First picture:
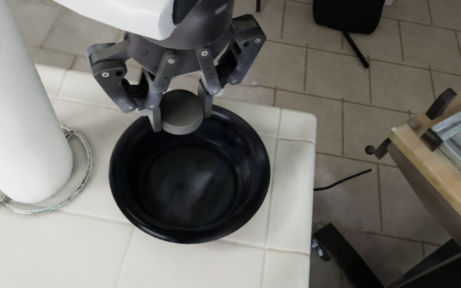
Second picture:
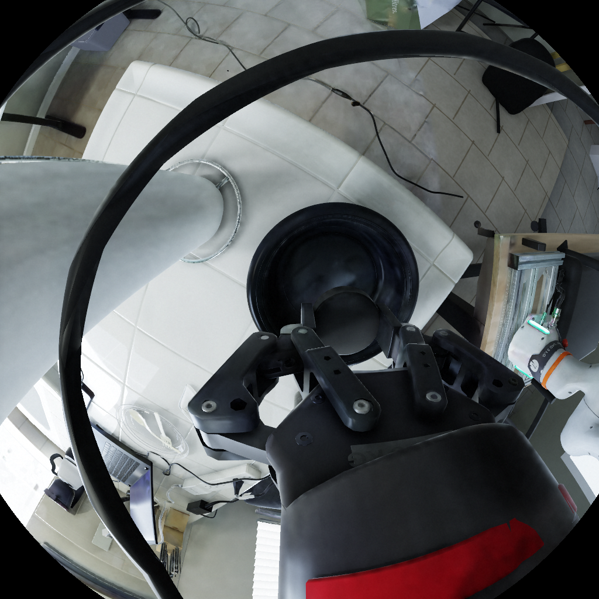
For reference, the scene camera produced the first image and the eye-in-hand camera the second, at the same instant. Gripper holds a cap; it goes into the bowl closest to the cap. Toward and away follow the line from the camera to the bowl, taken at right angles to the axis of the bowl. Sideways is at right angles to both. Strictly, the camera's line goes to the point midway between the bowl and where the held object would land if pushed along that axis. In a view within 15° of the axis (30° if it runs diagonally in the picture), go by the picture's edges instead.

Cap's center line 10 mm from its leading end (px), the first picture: (179, 109)
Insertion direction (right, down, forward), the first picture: [-0.09, 0.52, 0.85]
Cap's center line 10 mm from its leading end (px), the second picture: (346, 324)

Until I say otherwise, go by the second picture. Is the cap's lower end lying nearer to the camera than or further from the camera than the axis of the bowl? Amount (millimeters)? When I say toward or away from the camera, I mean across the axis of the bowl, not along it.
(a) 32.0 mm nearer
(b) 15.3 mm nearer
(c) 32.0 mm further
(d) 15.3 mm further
b

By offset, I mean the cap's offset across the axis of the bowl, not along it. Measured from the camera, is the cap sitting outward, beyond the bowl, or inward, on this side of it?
Inward
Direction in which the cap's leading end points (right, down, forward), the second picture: [0.00, -0.37, 0.93]
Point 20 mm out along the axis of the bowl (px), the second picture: (339, 303)
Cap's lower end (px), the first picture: (179, 115)
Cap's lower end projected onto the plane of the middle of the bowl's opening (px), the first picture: (180, 154)
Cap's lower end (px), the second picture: (343, 317)
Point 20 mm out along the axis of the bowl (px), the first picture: (190, 153)
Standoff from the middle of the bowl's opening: 76.9 mm
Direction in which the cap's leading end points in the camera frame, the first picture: [-0.10, 0.52, 0.85]
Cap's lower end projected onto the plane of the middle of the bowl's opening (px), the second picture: (330, 282)
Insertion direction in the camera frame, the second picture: [0.00, -0.37, 0.93]
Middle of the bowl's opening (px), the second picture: (336, 295)
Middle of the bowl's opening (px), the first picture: (190, 162)
